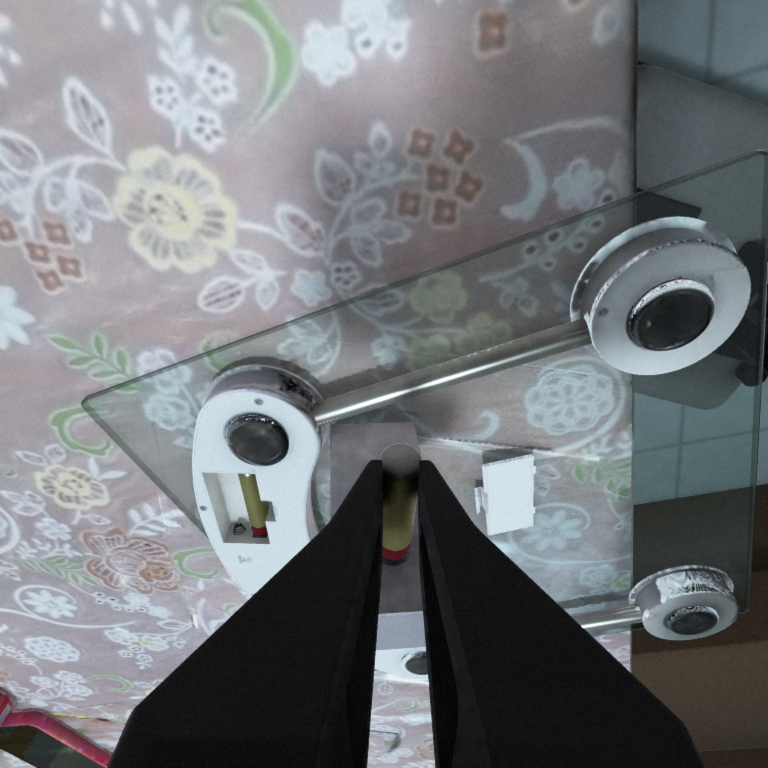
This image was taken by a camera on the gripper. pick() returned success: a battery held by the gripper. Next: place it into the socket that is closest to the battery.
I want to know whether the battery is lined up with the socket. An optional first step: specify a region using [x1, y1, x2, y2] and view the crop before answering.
[260, 430, 450, 620]
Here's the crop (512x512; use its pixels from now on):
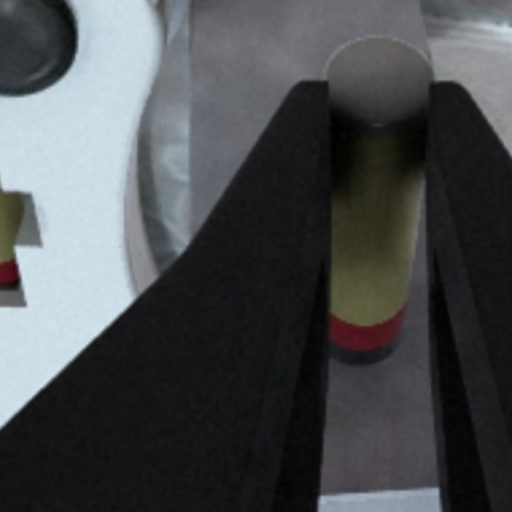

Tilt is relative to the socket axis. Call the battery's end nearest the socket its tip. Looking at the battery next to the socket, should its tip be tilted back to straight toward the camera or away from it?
Its tip should be tilted back toward the camera.

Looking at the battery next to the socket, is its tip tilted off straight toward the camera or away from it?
Its tip is tilted off away from the camera.

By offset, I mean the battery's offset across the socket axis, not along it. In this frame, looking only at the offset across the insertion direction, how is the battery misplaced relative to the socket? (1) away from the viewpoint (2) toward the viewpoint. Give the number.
2

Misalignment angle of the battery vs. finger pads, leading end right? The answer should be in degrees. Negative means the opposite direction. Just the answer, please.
-3

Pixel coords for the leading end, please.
(360,315)

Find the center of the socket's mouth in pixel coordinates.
(356,322)

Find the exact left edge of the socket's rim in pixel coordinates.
(307,317)

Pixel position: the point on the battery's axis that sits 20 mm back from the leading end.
(368,221)

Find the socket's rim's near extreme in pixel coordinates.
(352,365)

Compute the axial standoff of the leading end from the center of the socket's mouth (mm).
4.4

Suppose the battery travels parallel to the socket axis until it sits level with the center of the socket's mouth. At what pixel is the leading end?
(358,339)

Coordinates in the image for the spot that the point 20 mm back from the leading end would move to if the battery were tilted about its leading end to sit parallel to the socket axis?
(370,198)
